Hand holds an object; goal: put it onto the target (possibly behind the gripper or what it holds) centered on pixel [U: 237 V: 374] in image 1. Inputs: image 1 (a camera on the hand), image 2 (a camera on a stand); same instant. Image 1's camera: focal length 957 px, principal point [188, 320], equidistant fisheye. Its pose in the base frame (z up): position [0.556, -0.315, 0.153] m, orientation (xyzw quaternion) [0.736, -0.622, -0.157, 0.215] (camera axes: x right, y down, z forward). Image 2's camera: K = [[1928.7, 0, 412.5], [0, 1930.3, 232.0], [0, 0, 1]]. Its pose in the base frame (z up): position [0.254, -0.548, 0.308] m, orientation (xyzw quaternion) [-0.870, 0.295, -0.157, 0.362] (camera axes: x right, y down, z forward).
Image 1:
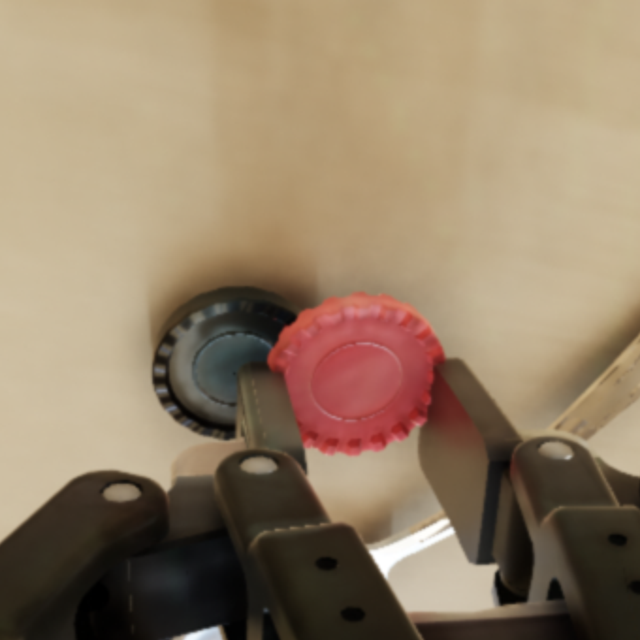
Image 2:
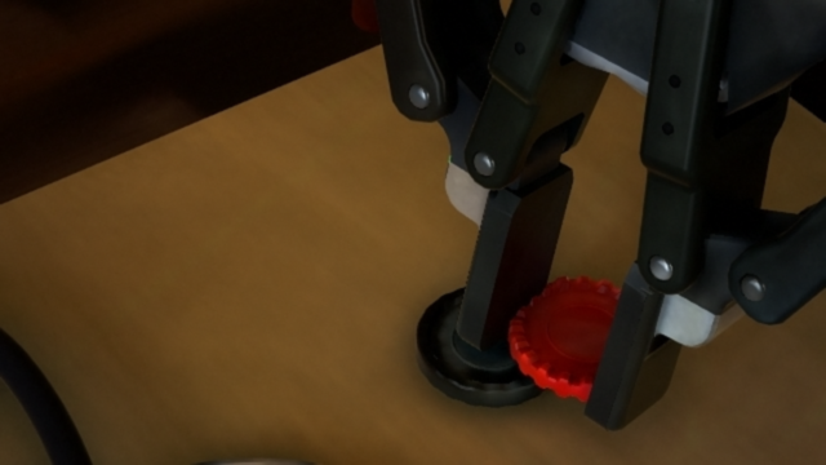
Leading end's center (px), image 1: [353, 369]
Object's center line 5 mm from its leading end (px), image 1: [358, 385]
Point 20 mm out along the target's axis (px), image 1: [247, 441]
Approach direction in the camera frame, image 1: [-0.04, -0.51, 0.86]
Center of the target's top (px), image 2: [490, 336]
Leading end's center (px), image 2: [583, 345]
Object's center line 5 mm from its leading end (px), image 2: [586, 329]
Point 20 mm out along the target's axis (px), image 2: [498, 270]
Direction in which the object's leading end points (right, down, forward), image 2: [-0.07, 0.72, 0.69]
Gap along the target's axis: 7.5 mm
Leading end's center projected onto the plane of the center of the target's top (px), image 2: [578, 369]
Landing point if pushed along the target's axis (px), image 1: [346, 346]

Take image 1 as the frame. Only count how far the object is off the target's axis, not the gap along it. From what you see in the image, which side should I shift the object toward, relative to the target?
The left

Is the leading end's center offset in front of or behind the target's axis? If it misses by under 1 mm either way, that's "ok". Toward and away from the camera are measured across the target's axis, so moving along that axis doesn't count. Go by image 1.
ok

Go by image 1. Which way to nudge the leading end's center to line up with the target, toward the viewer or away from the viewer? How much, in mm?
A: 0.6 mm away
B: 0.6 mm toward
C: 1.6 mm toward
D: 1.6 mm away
A

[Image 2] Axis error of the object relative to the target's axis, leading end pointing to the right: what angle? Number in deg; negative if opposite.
-1

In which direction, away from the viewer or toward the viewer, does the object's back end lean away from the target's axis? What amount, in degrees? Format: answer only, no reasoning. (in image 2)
0°
